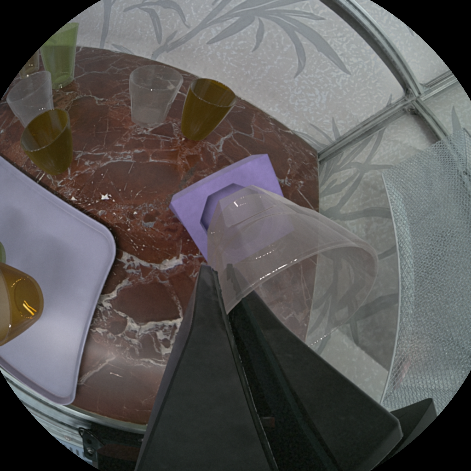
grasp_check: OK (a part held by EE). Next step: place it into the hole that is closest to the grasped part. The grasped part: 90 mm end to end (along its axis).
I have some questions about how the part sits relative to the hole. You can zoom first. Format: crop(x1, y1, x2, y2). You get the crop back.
crop(160, 100, 430, 370)
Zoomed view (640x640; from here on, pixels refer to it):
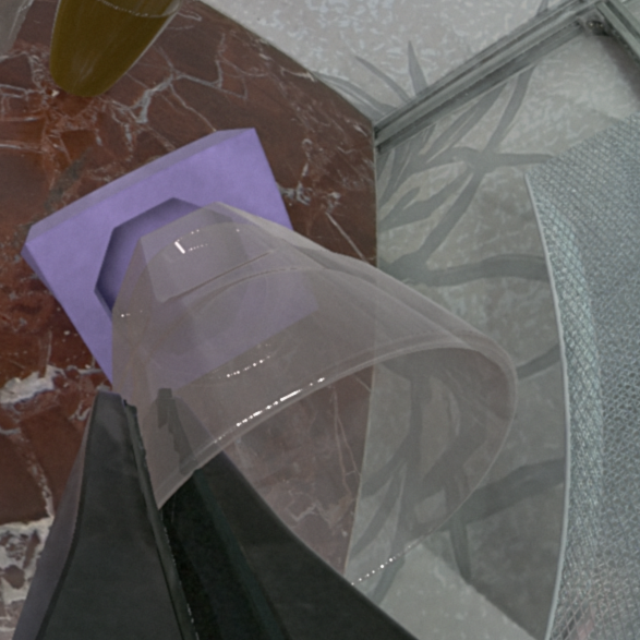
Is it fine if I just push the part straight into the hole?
No. Swing the part's rear end 9° up in the image, pivoting on its leading end. Shift the part 2.6 mm right and 10.5 mm down in the image. Then slide it straight in.
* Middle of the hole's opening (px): x=177, y=280
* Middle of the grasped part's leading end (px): x=211, y=296
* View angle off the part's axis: 33°
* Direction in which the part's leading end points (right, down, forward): [-0.23, -0.51, 0.83]
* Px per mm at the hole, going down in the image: 2.1
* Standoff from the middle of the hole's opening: 54.9 mm
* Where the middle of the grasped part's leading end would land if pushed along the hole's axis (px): x=171, y=258
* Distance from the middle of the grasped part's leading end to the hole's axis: 10.9 mm
